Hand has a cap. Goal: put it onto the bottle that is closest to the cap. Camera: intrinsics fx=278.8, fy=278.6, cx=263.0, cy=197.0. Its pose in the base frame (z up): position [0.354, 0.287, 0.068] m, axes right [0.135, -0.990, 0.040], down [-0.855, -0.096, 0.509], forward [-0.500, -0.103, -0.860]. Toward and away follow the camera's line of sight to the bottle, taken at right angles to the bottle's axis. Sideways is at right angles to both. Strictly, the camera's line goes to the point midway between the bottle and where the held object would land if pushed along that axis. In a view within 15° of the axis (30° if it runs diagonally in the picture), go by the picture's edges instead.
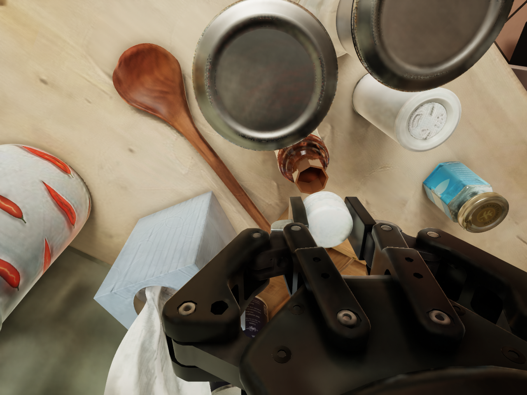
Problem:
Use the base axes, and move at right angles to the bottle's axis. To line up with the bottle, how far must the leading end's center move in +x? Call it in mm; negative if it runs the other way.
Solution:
5

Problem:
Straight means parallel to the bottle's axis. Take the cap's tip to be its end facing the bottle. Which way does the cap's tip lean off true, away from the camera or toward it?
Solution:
Away

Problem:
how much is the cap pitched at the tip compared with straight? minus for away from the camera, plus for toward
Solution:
-6°

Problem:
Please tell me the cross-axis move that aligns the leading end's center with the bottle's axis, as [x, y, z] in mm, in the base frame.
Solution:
[4.8, 1.0, 0.0]

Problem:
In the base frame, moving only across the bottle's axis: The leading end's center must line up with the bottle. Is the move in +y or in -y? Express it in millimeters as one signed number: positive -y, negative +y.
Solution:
-1

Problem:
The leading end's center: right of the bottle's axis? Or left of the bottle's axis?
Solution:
left

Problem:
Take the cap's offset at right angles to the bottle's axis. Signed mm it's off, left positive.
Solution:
2 mm

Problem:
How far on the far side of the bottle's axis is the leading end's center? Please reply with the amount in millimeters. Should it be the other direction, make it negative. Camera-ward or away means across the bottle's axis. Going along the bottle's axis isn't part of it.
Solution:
5

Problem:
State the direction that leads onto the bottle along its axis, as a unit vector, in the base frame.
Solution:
[0.00, 0.00, -1.00]

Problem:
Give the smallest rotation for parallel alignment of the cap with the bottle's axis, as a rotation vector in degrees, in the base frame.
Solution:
[3, -5, 0]
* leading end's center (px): (321, 212)
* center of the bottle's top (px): (311, 180)
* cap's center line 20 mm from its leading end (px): (328, 229)
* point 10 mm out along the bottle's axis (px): (314, 186)
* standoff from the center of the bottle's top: 35 mm
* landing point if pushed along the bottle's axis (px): (311, 186)
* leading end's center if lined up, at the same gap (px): (322, 205)
